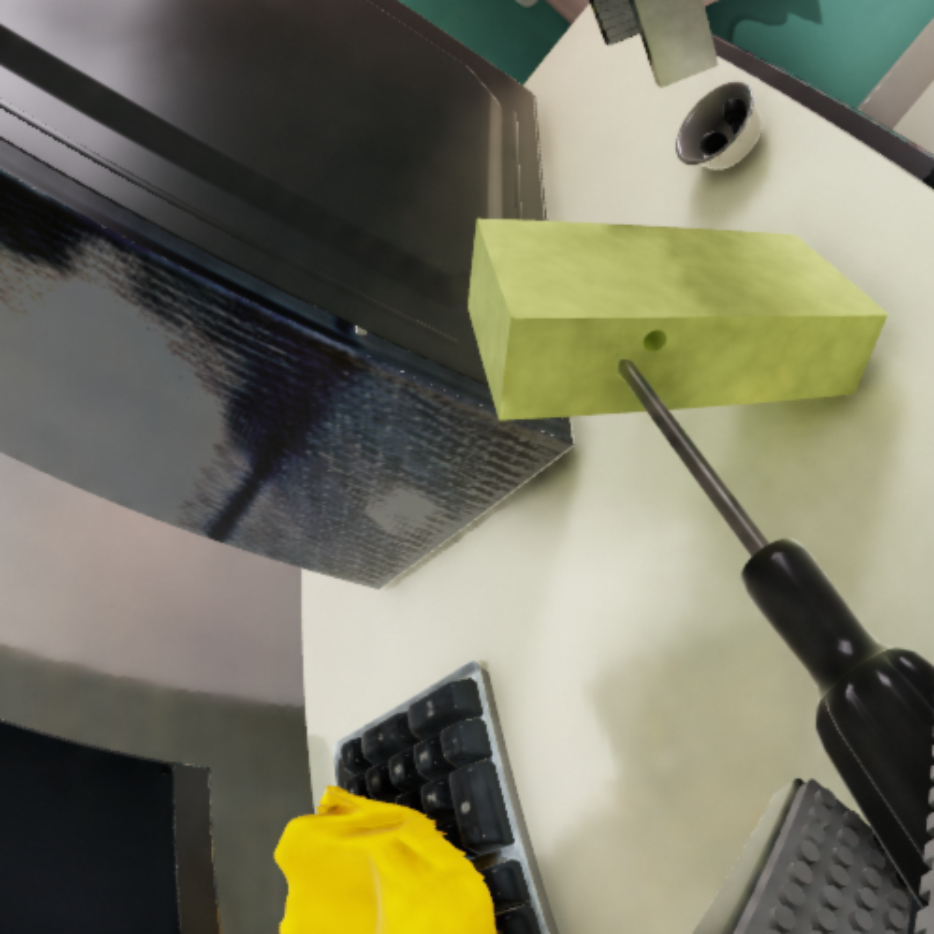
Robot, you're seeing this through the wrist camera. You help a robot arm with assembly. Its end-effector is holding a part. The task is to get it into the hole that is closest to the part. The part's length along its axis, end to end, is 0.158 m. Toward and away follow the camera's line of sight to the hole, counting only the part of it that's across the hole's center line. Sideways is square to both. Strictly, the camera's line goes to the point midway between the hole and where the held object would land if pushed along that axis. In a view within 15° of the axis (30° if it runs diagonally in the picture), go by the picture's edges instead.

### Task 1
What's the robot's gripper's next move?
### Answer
Swing the part's rear end 4.2 deg left, pivoting on its leading end. Move the part 9.1 mm right and 4.6 mm farther from the camera. Then guide it straight in.

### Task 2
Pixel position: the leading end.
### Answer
(615, 353)

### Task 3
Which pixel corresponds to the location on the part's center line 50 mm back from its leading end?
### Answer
(725, 503)

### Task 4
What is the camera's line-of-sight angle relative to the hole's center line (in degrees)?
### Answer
41.0 deg

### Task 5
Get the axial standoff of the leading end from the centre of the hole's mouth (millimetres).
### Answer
1.9 mm

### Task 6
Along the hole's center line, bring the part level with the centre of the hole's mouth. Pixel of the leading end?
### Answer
(613, 348)
